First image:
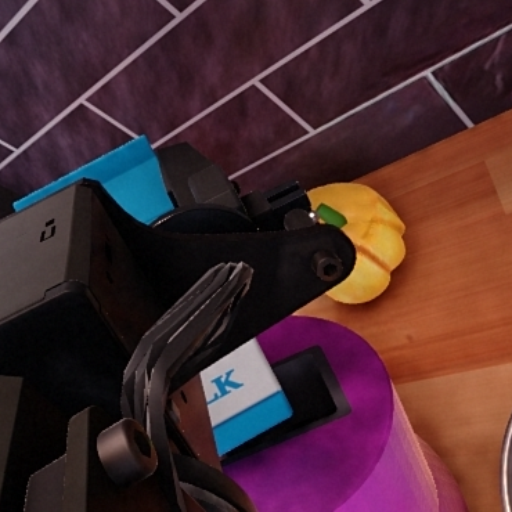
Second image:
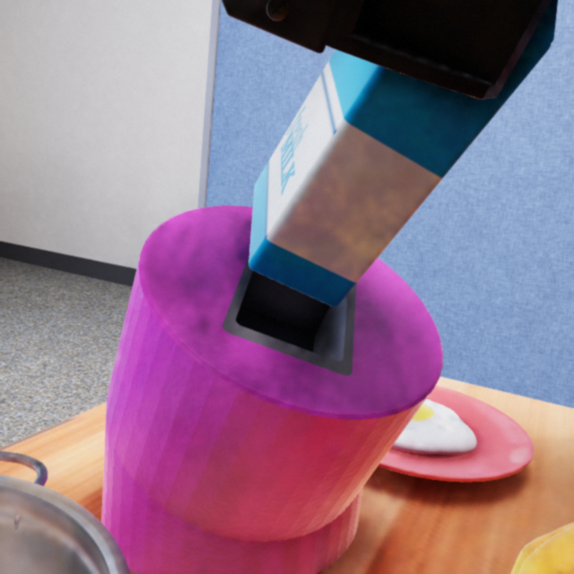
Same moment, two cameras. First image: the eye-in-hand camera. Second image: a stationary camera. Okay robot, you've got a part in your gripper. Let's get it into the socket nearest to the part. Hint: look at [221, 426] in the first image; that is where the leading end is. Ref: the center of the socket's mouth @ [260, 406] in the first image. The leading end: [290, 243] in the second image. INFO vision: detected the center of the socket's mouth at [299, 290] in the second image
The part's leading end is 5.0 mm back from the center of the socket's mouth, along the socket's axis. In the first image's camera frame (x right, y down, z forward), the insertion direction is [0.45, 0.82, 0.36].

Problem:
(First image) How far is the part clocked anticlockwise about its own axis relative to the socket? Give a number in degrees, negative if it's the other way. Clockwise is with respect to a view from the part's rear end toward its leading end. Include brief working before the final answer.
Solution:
Across its leading end, its midline runs from [160, 460] to [281, 393]
Matched to the socket, that would run from [159, 452] to [284, 399]
So it's rolled about 9° anticlockwise
=> 9

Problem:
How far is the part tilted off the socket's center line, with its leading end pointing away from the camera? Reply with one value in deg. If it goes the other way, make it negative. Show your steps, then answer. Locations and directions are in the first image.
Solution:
If it were straight, the part would be seen about 45° from end-on
It's seen about 55° from end-on
Its rear end leans 55 - 45 = 10° further from the camera, so its leading end points nearer to the camera
=> -10

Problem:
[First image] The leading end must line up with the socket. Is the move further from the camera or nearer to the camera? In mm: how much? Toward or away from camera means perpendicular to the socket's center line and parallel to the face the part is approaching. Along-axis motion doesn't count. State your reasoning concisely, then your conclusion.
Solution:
The first image: leading end at [221, 426], socket at [260, 406]
The second image: leading end at [290, 243], socket at [299, 290]
Let g be the gap along the axis, d the offset away from the first image's camera, and s the offset to the right in the first image
s ≈ -14.3 mm
In the first image it looks 0.9 mm out along the axis: 0.7 g + 0.71 d + 0.04 s = 0.9
In the second image it looks -7.8 mm across the axis (right is positive): 0.94 d + 0.35 s = -7.8
Solving: g = 5.1 mm, d = -3.0 mm
=> Further, 3.0 mm
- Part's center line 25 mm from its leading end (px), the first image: [186, 363]
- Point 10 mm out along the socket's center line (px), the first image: [248, 385]
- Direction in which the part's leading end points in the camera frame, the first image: [0.46, 0.87, 0.18]
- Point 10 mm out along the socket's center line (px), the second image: [313, 260]
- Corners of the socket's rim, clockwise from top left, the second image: [266, 233], [349, 265], [342, 363], [234, 323]
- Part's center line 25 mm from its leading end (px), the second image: [340, 171]
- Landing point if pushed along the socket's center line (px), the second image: [284, 257]
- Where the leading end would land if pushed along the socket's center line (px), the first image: [227, 437]
